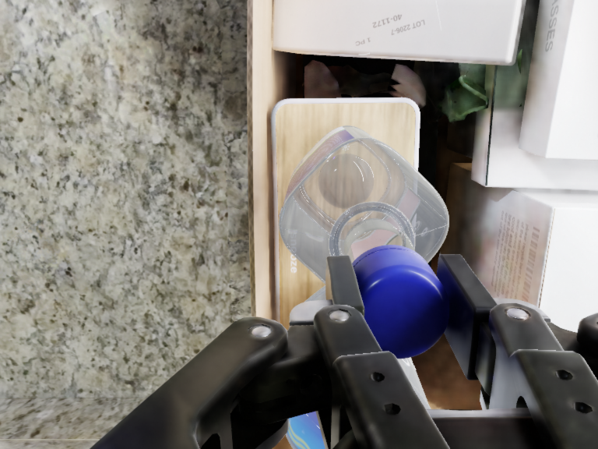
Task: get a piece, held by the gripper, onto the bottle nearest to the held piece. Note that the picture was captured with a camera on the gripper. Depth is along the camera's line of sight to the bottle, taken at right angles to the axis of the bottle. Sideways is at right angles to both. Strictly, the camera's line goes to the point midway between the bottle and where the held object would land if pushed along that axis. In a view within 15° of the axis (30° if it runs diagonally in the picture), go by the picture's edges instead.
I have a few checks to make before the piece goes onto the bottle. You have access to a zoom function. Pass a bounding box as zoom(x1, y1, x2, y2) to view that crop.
zoom(290, 200, 470, 380)
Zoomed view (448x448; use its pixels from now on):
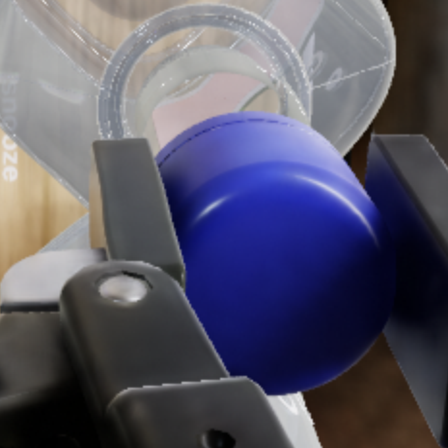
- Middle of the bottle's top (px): [220, 150]
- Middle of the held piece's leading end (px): [244, 220]
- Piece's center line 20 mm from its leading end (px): [273, 284]
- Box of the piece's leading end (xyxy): [130, 110, 358, 325]
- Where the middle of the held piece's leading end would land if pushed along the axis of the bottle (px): [238, 206]
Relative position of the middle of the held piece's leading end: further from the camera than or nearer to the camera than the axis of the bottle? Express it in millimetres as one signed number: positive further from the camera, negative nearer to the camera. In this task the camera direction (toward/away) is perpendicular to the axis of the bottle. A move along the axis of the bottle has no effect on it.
8.4
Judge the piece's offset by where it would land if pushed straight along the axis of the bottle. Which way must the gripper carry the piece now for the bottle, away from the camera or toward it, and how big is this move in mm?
Toward the camera, 8.4 mm.
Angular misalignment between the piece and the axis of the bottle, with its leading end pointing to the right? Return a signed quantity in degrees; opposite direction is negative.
-1
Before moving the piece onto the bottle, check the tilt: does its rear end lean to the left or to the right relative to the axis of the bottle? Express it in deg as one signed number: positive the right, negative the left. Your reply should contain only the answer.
1
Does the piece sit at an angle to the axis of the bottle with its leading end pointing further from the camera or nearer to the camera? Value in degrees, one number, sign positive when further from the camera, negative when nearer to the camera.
-2
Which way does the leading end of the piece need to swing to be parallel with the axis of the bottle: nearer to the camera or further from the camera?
Further
